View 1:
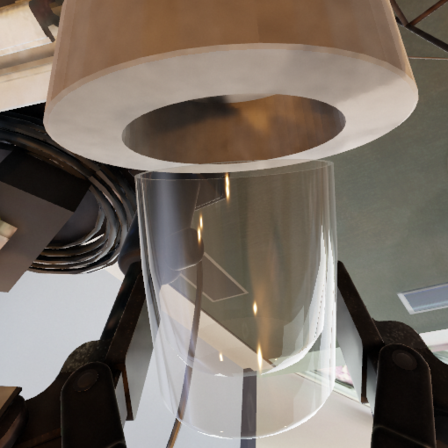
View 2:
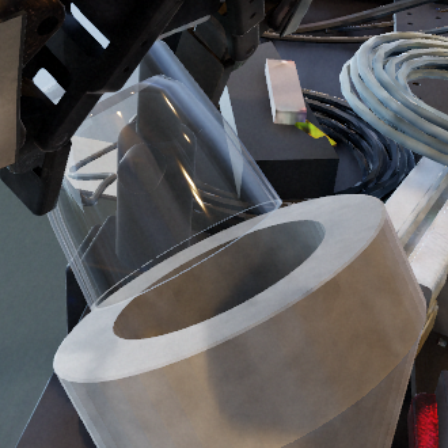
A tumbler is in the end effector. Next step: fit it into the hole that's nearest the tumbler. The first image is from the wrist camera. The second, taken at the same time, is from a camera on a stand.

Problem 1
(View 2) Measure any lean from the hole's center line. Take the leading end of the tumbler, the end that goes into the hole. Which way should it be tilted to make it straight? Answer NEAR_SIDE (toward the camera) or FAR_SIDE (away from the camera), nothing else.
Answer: FAR_SIDE
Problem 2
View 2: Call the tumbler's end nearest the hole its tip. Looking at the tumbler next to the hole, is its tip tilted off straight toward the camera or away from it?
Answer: Its tip is tilted off toward the camera.
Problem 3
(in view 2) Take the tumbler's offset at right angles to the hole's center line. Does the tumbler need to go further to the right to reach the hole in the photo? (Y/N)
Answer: Y
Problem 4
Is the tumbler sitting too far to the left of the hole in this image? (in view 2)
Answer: Yes
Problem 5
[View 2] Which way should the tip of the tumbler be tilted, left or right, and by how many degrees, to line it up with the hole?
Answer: Left, 3 degrees
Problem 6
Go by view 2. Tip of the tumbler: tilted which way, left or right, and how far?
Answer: 3° to the right
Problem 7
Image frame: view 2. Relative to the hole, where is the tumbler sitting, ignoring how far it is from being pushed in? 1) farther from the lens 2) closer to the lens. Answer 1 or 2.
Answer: 1
